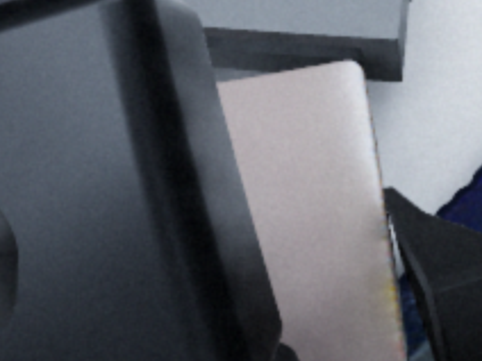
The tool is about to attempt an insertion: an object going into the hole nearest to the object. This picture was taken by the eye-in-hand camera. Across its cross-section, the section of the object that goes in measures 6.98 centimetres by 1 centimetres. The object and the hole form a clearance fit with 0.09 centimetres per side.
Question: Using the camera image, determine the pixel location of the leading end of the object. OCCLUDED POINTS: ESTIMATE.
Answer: (264, 78)

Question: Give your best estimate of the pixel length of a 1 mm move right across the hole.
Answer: 2.8

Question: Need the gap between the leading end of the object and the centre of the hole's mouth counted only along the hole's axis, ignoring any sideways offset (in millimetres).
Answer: 12.5

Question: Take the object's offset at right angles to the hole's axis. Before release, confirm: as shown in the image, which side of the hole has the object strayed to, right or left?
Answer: Right

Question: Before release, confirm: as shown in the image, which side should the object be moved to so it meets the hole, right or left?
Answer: Left

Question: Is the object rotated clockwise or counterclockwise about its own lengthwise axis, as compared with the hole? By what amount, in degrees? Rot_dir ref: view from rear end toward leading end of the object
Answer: 0°

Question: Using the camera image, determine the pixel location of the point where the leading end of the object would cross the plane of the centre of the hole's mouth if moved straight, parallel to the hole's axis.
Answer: (270, 46)

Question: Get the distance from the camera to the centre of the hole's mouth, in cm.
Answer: 21.3 cm

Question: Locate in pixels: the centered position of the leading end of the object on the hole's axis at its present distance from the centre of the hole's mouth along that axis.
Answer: (258, 79)

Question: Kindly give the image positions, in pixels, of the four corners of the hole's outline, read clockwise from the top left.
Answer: (169, 32), (361, 47), (364, 60), (181, 45)

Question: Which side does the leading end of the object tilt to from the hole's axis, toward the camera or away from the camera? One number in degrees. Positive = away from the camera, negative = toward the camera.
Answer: 6

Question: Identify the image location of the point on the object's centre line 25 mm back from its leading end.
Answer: (270, 146)

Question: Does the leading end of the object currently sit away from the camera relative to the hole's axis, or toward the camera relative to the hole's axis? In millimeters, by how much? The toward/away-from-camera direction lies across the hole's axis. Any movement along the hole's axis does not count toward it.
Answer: Hard to tell from this view: probably between 5.0 mm toward and 5.0 mm away. A closer look or another angle would help.

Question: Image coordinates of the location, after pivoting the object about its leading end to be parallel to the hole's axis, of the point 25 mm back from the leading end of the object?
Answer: (251, 146)

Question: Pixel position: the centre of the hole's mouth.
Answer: (264, 46)

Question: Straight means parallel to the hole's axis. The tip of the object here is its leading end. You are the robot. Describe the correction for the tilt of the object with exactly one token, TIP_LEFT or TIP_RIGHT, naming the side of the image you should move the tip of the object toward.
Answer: TIP_RIGHT

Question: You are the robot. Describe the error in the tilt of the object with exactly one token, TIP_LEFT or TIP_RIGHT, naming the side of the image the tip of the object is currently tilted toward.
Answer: TIP_LEFT

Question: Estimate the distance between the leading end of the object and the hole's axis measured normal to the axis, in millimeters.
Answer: 2.7
